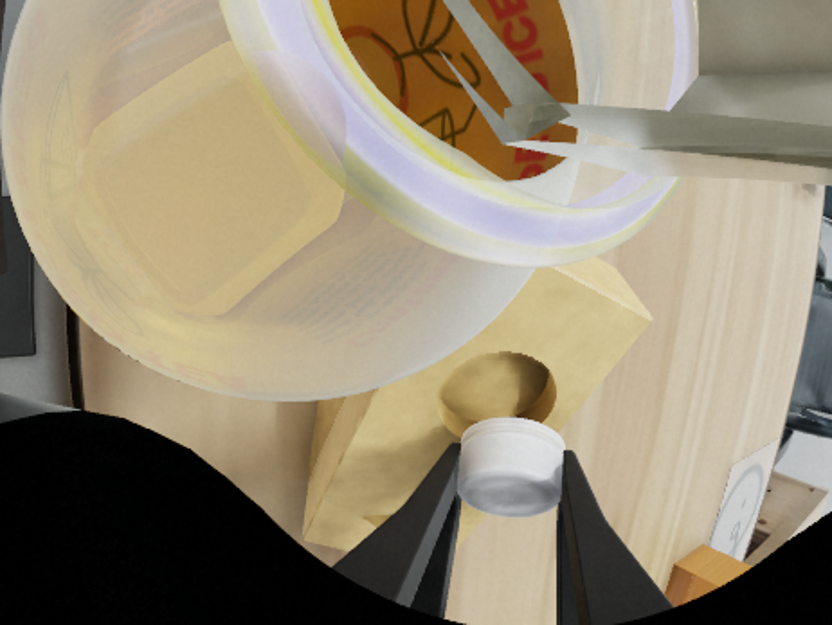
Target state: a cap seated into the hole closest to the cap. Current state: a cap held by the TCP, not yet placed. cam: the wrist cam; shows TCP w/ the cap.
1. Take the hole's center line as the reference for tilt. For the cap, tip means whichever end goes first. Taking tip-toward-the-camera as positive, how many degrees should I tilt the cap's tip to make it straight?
-8 degrees

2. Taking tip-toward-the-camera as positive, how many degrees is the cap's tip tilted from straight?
8 degrees

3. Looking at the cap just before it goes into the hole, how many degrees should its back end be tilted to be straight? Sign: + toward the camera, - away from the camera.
+8°

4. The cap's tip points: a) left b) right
b

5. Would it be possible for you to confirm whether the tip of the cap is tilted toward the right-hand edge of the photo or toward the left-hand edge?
It is tilted toward the right-hand edge.

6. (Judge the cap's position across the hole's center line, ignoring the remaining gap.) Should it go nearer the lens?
Yes

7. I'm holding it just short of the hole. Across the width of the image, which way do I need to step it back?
To the left.

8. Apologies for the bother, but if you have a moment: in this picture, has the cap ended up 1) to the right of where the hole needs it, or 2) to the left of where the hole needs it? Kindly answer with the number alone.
1
